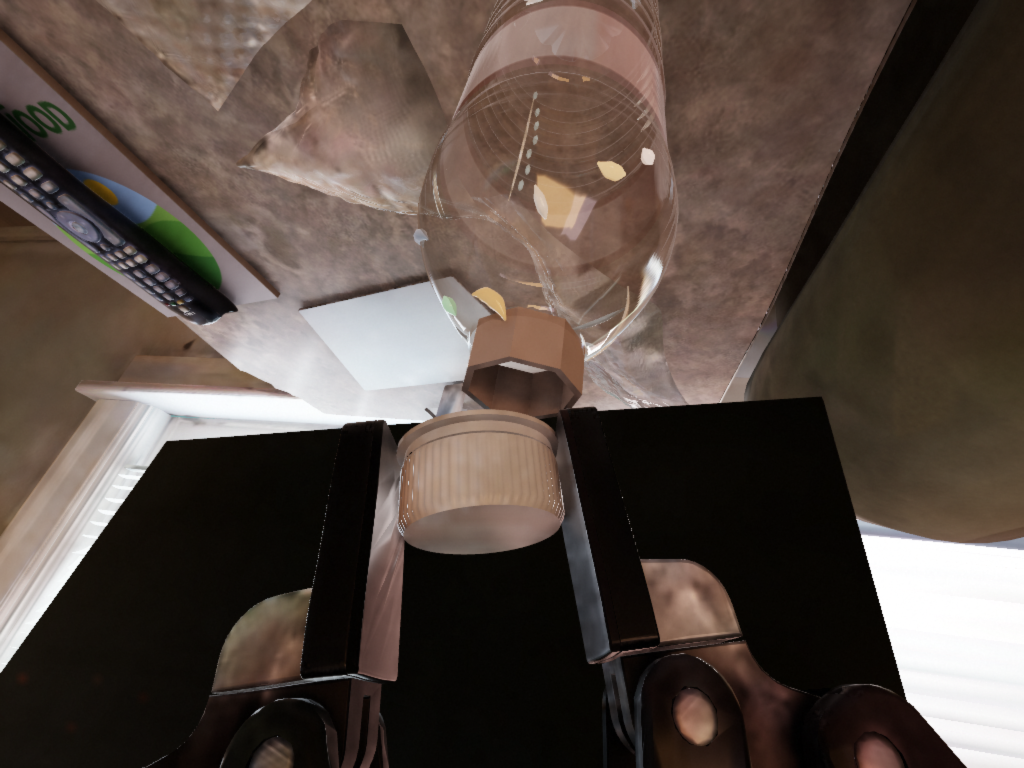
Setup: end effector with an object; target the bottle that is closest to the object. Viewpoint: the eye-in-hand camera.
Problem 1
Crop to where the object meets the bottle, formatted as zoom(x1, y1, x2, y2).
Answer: zoom(340, 320, 640, 620)
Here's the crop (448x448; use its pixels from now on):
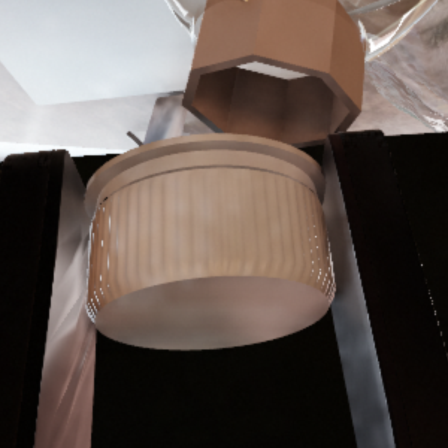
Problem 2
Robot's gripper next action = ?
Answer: Swing the object's rear end 13 deg to the left and 6 deg away from the viewer, pivoting on its leading end. Move the object 5.9 mm to the right and 3.3 mm toward the viewer. Then guide it straight on.
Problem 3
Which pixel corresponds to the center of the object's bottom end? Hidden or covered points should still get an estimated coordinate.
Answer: (207, 195)
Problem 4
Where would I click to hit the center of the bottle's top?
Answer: (268, 108)
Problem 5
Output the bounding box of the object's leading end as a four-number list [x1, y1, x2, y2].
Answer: [85, 131, 325, 243]
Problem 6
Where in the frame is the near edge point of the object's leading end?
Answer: (212, 131)
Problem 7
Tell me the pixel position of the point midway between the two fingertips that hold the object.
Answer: (205, 177)
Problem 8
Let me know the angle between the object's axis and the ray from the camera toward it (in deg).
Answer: 63
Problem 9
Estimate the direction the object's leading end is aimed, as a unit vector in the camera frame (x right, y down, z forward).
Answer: [-0.09, -0.81, 0.58]
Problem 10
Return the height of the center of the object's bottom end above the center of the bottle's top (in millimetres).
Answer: 12.4
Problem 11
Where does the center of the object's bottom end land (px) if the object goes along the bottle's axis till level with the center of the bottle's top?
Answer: (223, 112)
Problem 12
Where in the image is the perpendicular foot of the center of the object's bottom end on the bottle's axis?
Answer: (255, 193)
